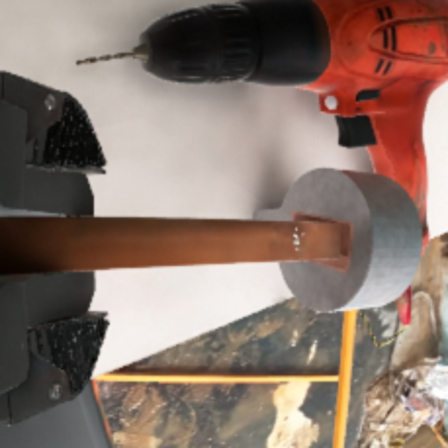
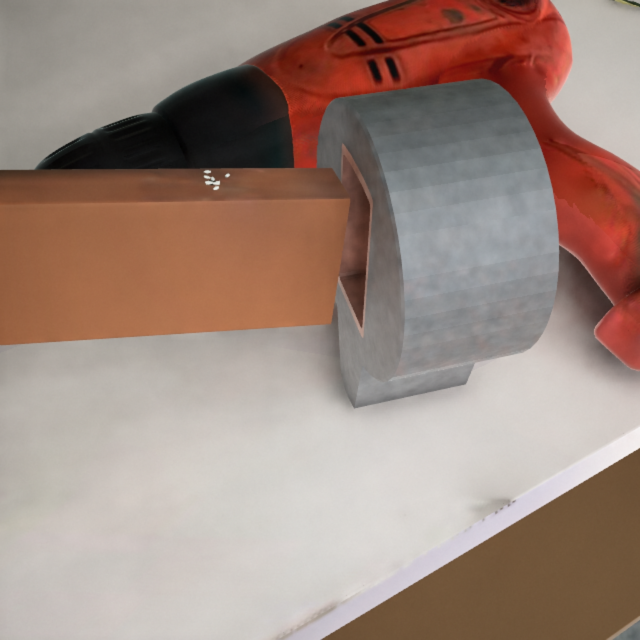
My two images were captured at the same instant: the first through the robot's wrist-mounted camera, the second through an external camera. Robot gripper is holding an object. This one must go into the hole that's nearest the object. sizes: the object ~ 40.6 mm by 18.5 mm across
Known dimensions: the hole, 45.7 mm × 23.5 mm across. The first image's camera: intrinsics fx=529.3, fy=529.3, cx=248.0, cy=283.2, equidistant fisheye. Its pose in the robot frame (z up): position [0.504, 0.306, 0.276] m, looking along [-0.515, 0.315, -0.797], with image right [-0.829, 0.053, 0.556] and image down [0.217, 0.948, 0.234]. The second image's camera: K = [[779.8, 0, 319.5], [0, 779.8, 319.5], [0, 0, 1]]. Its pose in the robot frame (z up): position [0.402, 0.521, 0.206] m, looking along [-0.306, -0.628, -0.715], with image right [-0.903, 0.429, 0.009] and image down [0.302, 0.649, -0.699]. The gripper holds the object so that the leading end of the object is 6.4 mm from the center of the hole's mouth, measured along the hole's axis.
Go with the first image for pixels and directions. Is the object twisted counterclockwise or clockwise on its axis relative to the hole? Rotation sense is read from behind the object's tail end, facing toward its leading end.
counterclockwise

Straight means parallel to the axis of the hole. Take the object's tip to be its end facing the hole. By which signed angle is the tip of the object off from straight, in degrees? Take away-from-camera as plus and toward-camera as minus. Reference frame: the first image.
+9°

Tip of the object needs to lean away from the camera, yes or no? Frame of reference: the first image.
No

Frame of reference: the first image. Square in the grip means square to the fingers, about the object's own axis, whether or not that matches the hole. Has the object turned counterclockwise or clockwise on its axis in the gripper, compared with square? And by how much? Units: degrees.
2° clockwise

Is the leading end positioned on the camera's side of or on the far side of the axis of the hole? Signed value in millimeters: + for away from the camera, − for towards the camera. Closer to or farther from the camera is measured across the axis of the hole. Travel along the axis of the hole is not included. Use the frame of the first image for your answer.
0.0

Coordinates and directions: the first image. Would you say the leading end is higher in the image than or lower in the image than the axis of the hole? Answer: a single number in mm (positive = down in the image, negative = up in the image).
0.1

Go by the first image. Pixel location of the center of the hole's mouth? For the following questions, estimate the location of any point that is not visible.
(319, 239)

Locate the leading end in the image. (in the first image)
(310, 240)

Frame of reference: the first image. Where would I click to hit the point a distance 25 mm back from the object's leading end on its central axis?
(277, 240)

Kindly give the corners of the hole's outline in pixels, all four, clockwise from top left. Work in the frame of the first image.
(294, 212), (351, 224), (345, 270), (290, 253)

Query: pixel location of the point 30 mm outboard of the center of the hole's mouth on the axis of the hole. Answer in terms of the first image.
(274, 239)

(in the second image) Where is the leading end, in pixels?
(330, 247)

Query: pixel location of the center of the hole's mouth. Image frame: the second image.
(353, 243)

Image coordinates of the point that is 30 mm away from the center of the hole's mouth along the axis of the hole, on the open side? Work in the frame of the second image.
(246, 262)

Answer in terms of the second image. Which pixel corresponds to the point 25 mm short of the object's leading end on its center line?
(241, 250)

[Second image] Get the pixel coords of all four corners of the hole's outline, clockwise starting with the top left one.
(343, 150), (370, 202), (362, 330), (338, 276)

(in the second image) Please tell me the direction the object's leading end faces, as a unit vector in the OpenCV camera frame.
[0.96, -0.06, 0.28]

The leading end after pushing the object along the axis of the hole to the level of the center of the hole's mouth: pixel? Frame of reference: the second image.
(353, 243)

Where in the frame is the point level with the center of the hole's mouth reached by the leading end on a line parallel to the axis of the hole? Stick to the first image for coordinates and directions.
(319, 240)
